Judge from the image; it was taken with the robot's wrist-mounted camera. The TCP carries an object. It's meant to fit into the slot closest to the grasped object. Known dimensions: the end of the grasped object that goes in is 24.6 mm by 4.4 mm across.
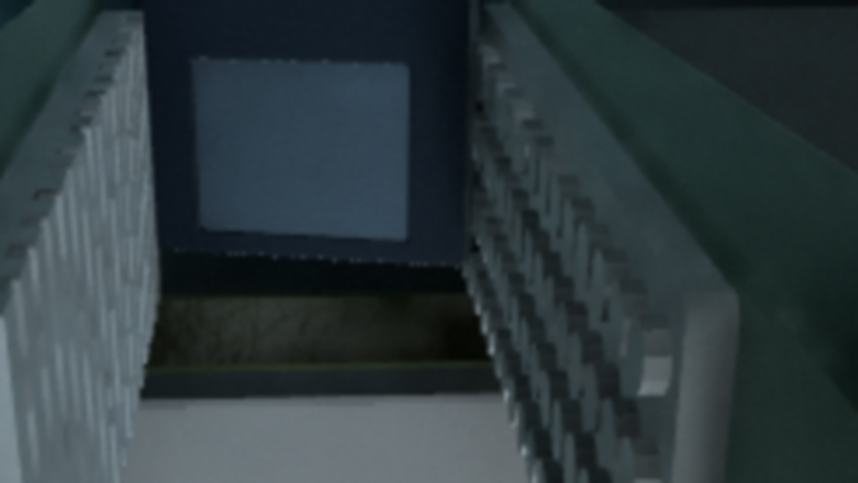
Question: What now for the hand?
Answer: Swing the object's back end 11 deg closer to the camera, pivoting on its leading end. Roll it 15 deg counterclockwise, as seen from its back end. Then push it straight in.

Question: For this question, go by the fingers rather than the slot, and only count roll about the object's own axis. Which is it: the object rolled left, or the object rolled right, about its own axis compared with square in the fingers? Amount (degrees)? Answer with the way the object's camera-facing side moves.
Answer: 15 deg left

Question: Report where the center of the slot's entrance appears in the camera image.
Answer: (317, 329)

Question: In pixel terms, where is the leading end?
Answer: (308, 249)

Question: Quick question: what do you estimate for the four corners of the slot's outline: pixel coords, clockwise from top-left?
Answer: (131, 300), (500, 294), (515, 360), (123, 367)

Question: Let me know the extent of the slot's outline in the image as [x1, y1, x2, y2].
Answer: [123, 294, 515, 367]

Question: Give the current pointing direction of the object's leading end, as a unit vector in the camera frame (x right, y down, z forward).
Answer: [0.02, 0.90, 0.44]

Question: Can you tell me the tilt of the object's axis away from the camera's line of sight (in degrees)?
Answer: 73

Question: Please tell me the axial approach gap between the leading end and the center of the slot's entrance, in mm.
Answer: 7.4

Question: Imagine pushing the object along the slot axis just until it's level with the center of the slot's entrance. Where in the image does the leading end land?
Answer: (309, 332)

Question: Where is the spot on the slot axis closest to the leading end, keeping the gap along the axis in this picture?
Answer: (317, 246)
